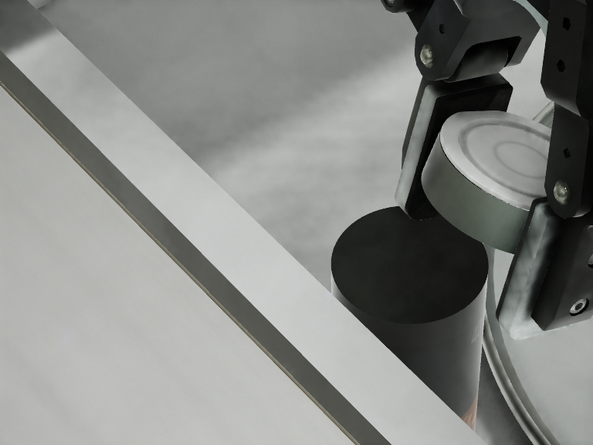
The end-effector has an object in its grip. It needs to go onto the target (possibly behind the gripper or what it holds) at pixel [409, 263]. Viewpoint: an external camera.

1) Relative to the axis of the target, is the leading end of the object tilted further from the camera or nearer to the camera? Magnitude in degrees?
nearer, 15°

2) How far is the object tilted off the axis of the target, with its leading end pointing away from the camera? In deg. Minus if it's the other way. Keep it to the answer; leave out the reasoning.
-15

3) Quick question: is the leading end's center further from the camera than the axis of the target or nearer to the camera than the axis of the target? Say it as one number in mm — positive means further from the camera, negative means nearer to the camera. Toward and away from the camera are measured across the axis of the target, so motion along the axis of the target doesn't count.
-15.1

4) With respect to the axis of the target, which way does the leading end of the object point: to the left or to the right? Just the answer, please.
left

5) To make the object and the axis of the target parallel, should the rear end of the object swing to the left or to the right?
left

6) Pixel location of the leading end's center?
(502, 204)

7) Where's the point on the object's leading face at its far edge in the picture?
(497, 158)

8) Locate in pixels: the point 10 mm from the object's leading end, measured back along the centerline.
(519, 169)

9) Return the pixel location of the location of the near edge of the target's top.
(404, 324)

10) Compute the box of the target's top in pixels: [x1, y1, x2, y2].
[331, 206, 487, 323]

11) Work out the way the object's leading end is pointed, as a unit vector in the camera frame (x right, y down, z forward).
[-0.31, 0.79, 0.53]

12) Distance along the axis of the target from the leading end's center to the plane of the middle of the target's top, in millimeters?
39.9 mm

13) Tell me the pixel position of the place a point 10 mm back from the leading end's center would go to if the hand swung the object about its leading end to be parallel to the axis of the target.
(505, 174)

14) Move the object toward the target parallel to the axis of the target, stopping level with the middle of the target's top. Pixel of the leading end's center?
(493, 314)
